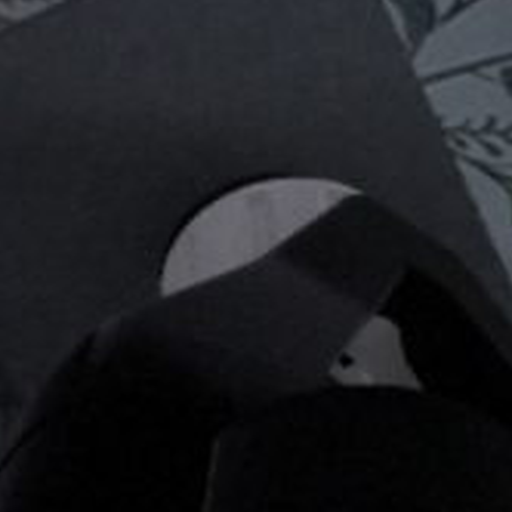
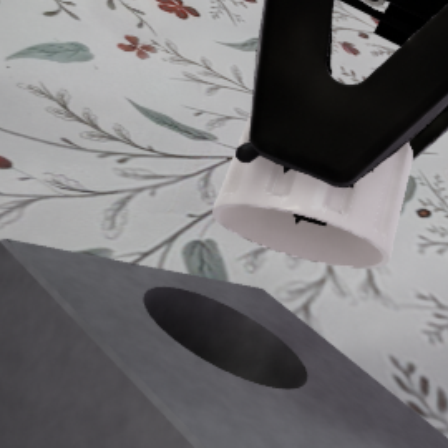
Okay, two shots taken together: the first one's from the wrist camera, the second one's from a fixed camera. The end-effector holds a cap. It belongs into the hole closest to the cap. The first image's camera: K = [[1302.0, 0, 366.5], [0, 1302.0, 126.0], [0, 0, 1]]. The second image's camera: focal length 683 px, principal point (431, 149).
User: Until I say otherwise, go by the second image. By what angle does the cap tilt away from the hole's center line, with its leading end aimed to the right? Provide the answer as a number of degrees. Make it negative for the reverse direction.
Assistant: 14
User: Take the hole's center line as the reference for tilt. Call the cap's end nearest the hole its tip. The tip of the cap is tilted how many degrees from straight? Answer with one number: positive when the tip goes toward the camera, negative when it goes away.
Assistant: +23°
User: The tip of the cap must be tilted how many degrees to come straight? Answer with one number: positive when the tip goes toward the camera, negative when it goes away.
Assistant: -23°
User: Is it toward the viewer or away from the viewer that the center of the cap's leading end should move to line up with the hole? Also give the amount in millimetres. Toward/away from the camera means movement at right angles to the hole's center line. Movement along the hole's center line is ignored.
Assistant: 4 mm away
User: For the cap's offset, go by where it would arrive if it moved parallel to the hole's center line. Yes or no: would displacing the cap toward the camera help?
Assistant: No
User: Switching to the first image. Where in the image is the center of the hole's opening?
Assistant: (274, 286)
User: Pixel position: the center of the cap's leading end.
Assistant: (289, 283)
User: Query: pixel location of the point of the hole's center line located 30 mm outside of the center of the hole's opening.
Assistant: (295, 345)
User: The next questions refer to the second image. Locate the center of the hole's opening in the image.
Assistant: (228, 335)
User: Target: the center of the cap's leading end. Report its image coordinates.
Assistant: (301, 238)
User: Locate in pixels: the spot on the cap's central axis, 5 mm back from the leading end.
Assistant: (310, 209)
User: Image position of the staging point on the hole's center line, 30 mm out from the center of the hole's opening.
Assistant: (327, 173)
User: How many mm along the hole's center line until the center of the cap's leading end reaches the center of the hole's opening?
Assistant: 19 mm
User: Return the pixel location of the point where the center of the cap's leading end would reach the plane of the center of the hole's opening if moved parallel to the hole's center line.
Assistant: (235, 348)
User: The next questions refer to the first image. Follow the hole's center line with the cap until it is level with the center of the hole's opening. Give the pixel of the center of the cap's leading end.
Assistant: (276, 251)
